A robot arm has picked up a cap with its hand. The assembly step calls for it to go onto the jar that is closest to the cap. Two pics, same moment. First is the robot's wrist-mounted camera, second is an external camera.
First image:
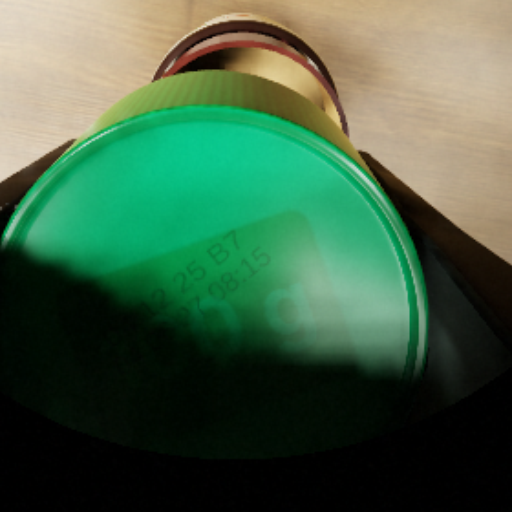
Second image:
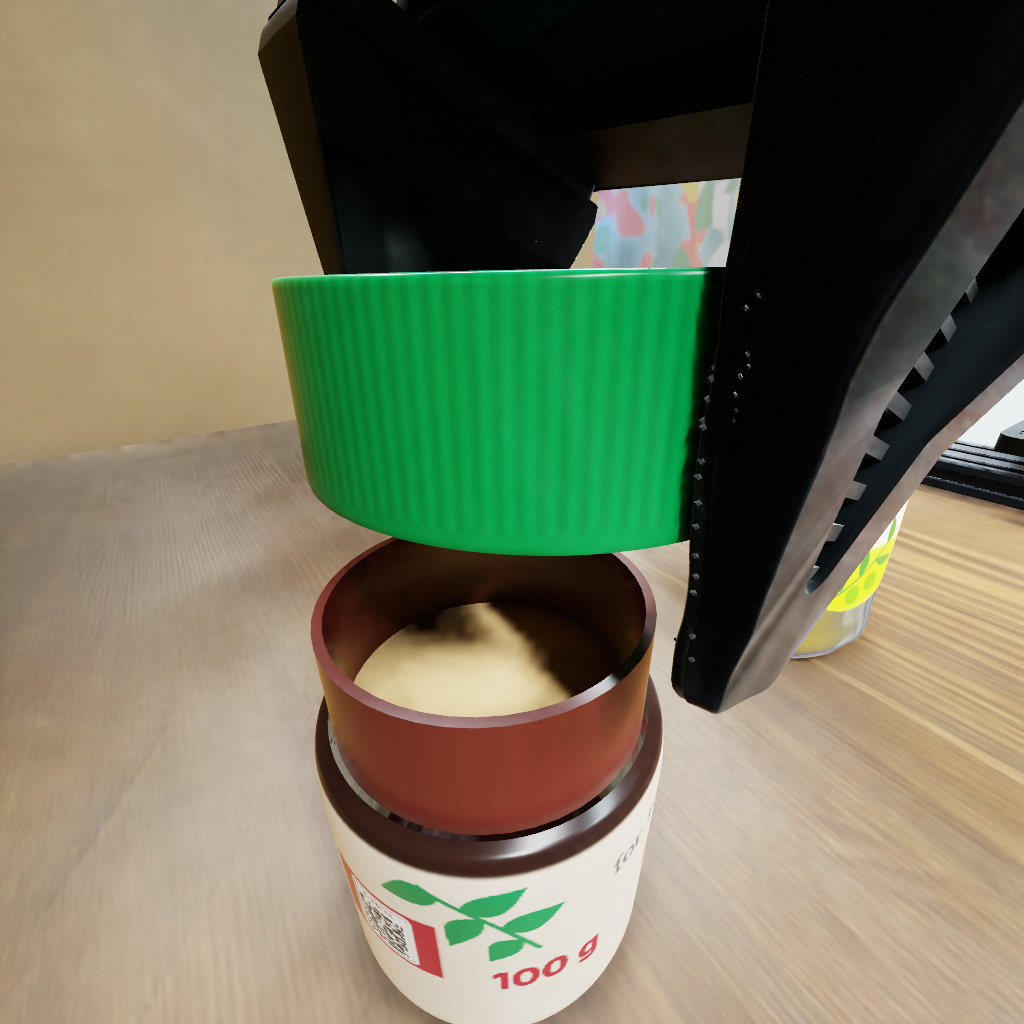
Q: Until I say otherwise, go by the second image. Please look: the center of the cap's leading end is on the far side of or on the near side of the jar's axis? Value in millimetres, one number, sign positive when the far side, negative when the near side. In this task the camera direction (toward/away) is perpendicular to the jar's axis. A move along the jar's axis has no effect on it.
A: +0.4
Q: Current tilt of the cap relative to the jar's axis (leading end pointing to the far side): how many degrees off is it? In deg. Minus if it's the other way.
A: -1
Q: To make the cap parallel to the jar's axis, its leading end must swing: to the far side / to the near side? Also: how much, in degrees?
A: Far side, 1°
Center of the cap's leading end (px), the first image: (215, 230)
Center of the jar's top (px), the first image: (243, 147)
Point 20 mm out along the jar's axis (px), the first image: (243, 182)
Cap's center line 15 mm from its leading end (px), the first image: (210, 284)
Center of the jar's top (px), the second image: (485, 590)
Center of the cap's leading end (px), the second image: (539, 446)
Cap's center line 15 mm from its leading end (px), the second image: (540, 345)
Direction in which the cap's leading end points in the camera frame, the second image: [0.02, 0.90, 0.43]
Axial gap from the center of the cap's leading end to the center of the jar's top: 26.5 mm
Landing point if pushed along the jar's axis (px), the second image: (537, 588)
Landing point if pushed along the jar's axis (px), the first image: (221, 172)
